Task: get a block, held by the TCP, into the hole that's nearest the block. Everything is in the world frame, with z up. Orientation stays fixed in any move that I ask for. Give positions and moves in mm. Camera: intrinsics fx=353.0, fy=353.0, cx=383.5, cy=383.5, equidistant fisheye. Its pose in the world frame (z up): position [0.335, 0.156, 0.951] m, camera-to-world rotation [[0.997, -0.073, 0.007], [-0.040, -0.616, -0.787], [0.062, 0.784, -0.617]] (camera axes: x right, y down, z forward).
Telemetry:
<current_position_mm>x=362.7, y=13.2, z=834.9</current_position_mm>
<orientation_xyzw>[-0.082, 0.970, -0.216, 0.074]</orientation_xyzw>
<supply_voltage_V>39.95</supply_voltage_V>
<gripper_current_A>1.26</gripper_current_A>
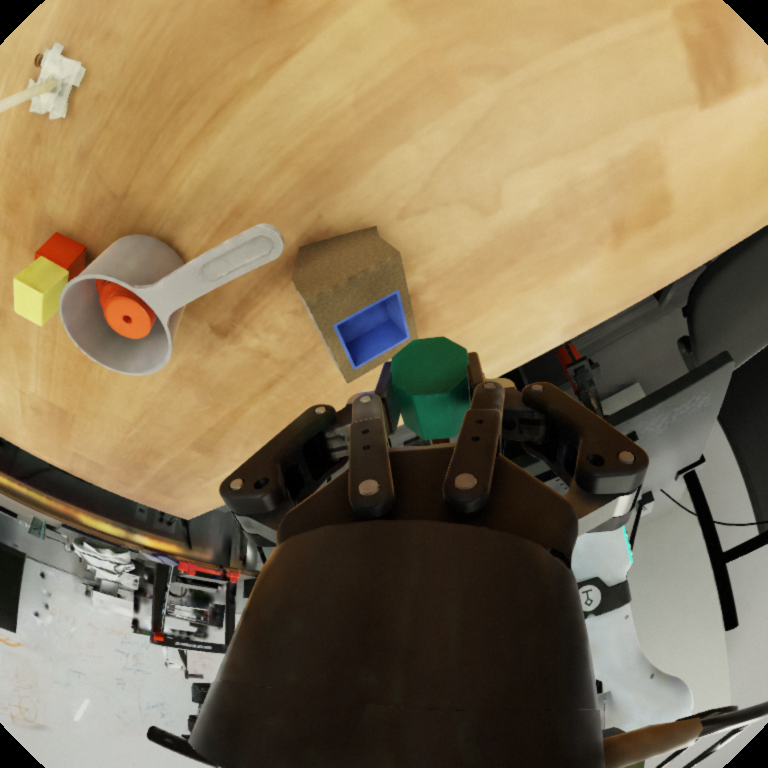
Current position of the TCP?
x=362.7, y=13.2, z=834.9
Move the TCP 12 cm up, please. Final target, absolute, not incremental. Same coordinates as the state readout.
x=362.7, y=13.2, z=954.9
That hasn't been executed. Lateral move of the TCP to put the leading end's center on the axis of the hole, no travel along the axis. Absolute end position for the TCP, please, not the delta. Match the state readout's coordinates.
x=361.8, y=13.9, z=835.3
